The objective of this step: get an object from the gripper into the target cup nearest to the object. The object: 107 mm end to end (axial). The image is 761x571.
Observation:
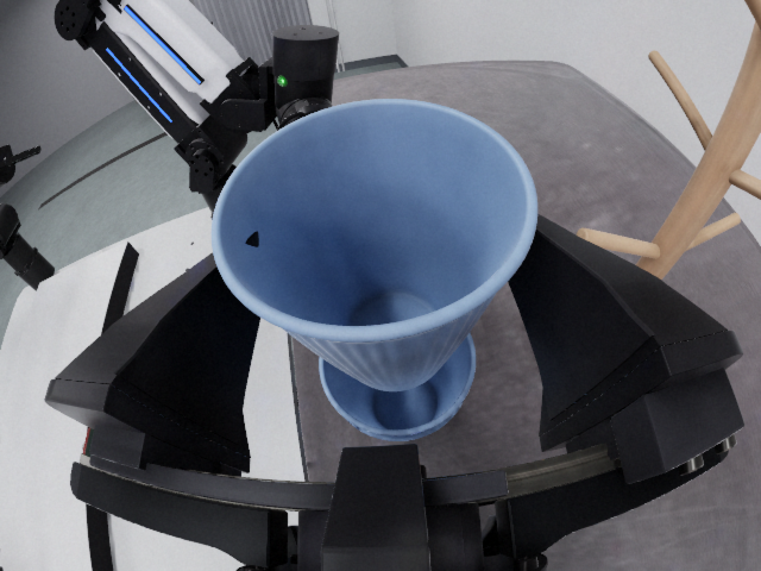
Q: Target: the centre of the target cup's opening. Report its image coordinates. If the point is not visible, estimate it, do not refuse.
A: (396, 355)

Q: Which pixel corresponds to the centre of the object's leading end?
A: (394, 339)

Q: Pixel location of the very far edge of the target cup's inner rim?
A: (384, 293)

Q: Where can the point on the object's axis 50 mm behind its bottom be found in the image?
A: (386, 291)

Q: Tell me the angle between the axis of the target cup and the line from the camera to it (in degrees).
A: 22°

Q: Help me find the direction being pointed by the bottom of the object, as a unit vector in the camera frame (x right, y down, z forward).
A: [0.10, 0.50, 0.86]

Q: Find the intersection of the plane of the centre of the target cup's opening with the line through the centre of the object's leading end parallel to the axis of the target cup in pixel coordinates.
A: (394, 342)

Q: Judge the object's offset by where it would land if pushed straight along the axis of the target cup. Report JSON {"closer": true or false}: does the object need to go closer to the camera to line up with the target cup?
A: {"closer": true}

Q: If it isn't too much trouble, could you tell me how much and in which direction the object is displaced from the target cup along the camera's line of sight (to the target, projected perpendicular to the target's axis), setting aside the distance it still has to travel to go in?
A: 7.6 mm away from the camera
